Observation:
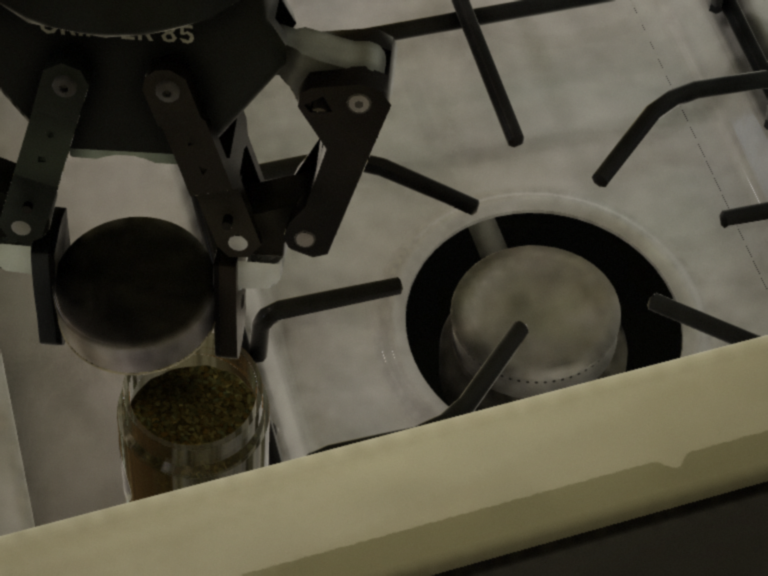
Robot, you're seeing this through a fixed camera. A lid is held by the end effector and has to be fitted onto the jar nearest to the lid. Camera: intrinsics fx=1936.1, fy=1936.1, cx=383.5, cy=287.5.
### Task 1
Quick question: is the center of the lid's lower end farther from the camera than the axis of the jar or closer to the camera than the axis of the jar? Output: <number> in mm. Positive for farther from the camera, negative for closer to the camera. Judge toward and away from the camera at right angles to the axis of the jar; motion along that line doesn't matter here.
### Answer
15.4

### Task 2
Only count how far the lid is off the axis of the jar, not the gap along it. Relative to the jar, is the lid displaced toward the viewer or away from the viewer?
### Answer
Away from the viewer

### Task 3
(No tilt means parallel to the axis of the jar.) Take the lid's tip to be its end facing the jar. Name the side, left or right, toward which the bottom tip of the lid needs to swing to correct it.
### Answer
left

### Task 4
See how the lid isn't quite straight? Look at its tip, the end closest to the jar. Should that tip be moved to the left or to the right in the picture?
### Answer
Left

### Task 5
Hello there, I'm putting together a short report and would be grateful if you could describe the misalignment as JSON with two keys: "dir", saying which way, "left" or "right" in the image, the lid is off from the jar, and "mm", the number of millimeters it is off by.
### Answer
{"dir": "left", "mm": 13.6}

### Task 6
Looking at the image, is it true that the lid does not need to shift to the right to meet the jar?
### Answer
No

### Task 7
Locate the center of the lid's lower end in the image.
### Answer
(138, 307)

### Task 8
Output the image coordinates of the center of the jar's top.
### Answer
(192, 388)

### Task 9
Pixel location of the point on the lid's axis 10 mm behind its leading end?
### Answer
(134, 287)

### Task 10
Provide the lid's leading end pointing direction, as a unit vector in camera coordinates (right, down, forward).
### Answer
[0.01, 0.56, 0.83]

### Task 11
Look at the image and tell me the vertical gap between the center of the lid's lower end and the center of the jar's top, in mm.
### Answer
21.1 mm

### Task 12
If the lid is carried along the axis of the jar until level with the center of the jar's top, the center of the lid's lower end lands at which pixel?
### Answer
(142, 347)

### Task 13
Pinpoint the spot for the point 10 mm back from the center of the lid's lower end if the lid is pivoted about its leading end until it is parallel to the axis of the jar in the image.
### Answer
(137, 287)
